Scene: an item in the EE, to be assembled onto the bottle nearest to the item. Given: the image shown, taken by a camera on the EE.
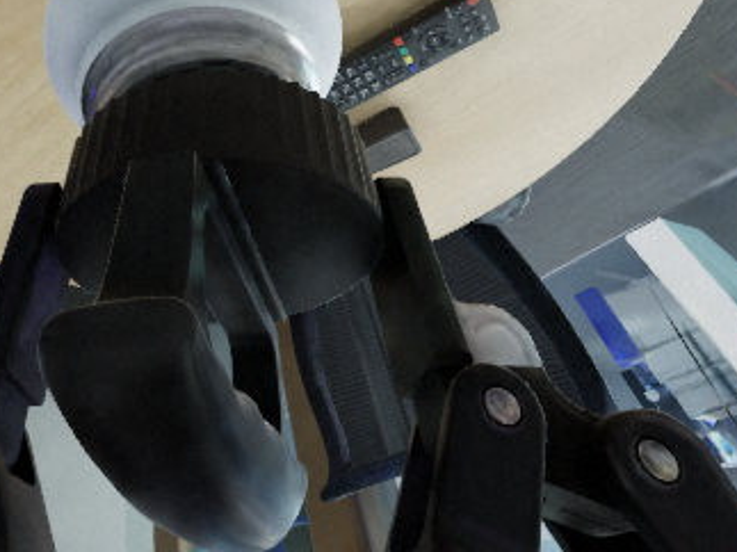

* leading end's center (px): x=219, y=178
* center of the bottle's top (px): x=208, y=149
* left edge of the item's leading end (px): x=77, y=186
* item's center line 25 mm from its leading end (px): x=220, y=277
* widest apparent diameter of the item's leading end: 293 px
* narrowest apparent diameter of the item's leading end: 181 px
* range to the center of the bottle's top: 12.4 cm
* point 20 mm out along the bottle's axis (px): x=216, y=215
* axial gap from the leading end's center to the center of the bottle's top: 10.0 mm
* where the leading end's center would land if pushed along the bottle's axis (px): x=215, y=147
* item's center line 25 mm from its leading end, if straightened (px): x=233, y=275
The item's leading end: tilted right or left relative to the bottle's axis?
right
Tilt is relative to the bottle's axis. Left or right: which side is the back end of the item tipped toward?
Left
